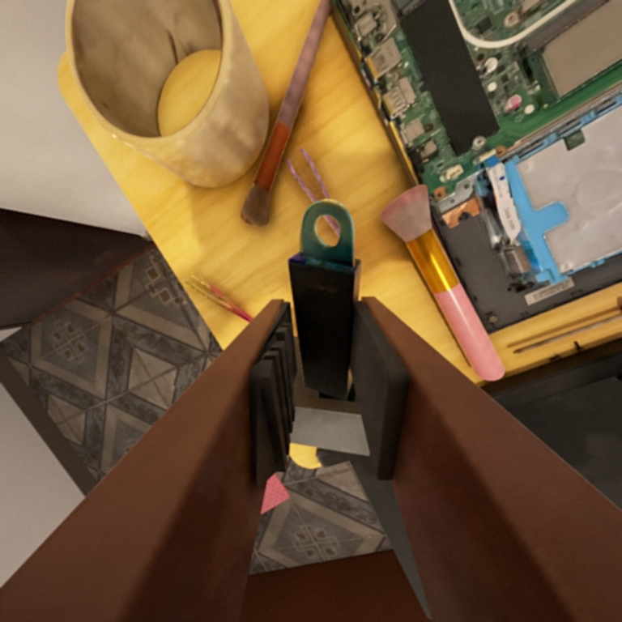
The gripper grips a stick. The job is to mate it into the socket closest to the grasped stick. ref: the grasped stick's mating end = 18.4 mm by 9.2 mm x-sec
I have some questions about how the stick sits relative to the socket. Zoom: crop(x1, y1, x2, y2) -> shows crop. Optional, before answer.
crop(180, 170, 480, 470)
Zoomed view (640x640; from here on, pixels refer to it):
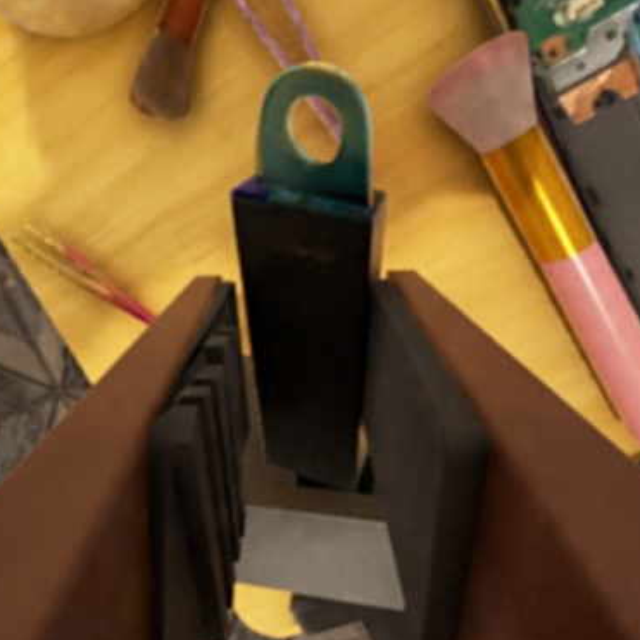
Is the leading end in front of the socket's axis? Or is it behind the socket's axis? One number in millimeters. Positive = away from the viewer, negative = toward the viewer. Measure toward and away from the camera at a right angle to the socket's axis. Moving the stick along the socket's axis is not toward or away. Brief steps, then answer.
Leading end at x=315, y=459, socket at x=333, y=470
Gap along the axis ≈ 12.2 mm
Pushed straight in, it lands at x=315, y=495
Its miss has a component of 26.6 px toward the viewer
Scale that way ≈ 4.17 px/mm
Offset = 26.6 / 4.17 = 6.4 mm
Final answer: -6.4
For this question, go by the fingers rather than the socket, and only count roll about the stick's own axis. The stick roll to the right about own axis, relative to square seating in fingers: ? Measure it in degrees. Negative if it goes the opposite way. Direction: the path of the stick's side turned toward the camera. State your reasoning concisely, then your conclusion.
Across its leading end, its midline runs from x=273, y=446 to x=360, y=473
Square in the fingers, that would run from x=269, y=459 to x=361, y=459
So it's rolled about 21° to the left
Final answer: -21
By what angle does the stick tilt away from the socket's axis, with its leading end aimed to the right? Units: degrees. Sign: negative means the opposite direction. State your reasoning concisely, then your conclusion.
Leading end at x=315, y=459
50 mm back along its center line: x=314, y=219
If it were straight, that would be at x=311, y=218
The difference has a component of 3.3 px to the right
At about 7.63 px/mm, that's 3.3 / 7.63 = 0.4 mm
Its rear end leans asin(0.4 / 50) = 0° that way
Final answer: 0
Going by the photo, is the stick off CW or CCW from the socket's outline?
It's off 13° CW.
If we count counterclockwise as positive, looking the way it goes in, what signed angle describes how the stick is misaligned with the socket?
-13°
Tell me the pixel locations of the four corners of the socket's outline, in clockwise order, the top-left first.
x=294, y=447, x=376, y=456, x=377, y=495, x=287, y=485
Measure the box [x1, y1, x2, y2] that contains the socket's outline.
[287, 447, 377, 495]
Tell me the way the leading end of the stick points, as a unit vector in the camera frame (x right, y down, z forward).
[0.05, 0.83, 0.55]
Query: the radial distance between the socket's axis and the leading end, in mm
7.4
